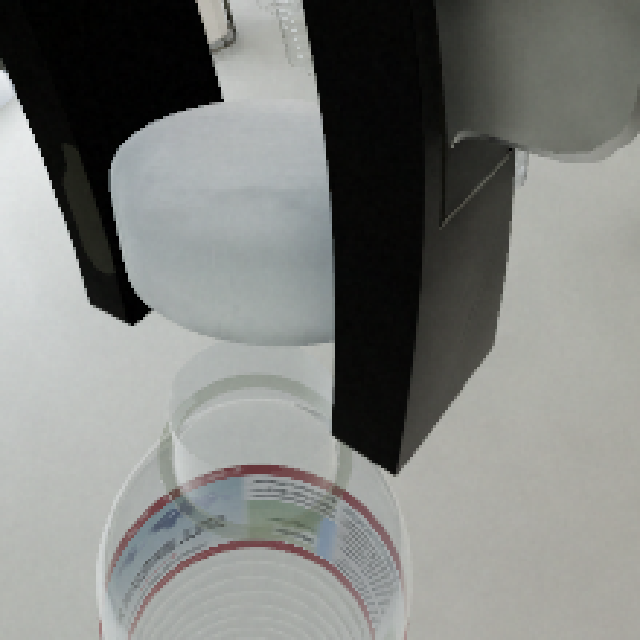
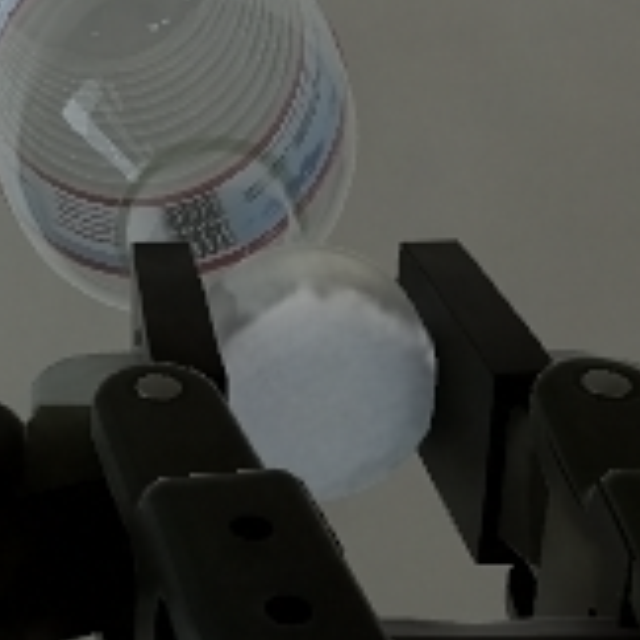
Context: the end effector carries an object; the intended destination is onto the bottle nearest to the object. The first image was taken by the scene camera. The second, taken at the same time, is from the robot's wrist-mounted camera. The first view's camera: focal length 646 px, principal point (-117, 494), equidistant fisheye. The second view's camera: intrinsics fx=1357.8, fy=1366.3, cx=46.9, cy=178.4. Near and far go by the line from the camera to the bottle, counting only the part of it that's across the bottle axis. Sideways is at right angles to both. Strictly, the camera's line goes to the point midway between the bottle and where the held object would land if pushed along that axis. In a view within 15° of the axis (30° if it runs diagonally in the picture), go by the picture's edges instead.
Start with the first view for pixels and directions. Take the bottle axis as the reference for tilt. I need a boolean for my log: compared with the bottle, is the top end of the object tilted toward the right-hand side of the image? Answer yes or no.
yes
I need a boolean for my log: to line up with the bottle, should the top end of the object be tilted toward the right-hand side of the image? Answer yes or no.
no
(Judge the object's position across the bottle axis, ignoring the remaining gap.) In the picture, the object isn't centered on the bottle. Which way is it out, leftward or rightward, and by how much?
Rightward, 3.5 mm
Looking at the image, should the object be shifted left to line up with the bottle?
Yes
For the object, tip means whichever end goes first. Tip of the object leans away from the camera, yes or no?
No
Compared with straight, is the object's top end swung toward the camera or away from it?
The top end is swung away from the camera.
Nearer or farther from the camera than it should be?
nearer
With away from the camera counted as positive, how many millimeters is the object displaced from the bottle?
-3.5 mm
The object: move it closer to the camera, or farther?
Farther
